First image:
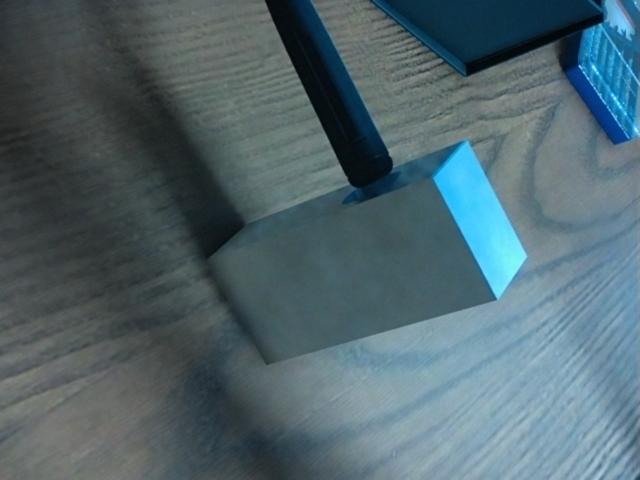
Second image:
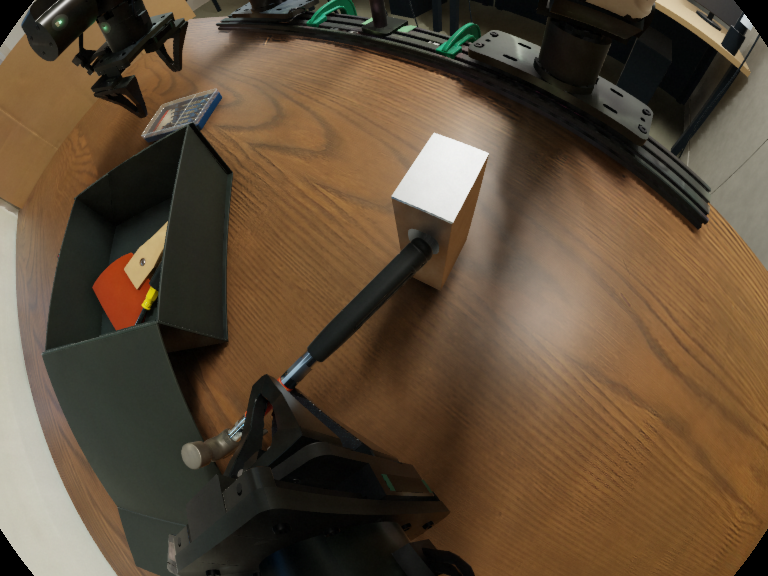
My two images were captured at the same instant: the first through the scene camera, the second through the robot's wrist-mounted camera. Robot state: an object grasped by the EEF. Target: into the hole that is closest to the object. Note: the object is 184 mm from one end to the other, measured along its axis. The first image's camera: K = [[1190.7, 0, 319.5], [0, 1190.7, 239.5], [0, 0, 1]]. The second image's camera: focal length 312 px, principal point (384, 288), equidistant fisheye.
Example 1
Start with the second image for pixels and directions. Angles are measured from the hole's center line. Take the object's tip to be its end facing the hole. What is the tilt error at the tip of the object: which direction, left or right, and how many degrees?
Right, 16°
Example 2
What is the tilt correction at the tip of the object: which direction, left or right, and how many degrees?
Left, 16°
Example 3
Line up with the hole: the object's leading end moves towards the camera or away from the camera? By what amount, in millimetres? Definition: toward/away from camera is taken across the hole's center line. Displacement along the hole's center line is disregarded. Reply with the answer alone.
6 mm away
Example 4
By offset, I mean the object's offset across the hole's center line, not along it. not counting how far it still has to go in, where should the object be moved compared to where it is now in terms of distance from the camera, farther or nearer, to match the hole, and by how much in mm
farther, 6 mm
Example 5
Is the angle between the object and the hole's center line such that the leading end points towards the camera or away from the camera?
Towards
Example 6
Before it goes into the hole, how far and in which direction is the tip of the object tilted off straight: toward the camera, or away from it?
14° toward the camera
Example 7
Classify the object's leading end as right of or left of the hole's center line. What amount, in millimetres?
2 mm right
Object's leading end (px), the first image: (375, 182)
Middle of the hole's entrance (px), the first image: (371, 187)
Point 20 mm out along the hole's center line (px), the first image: (343, 135)
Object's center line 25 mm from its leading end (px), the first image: (343, 115)
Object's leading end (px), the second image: (427, 243)
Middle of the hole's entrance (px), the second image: (423, 242)
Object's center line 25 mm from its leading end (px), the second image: (392, 278)
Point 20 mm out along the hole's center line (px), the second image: (405, 274)
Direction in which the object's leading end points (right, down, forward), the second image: [0.71, -0.70, -0.05]
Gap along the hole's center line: 2 mm
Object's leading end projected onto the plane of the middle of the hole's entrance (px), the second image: (429, 240)
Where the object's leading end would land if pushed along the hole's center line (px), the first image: (378, 187)
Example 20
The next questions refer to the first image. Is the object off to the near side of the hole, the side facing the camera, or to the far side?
near
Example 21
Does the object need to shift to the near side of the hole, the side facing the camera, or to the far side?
far
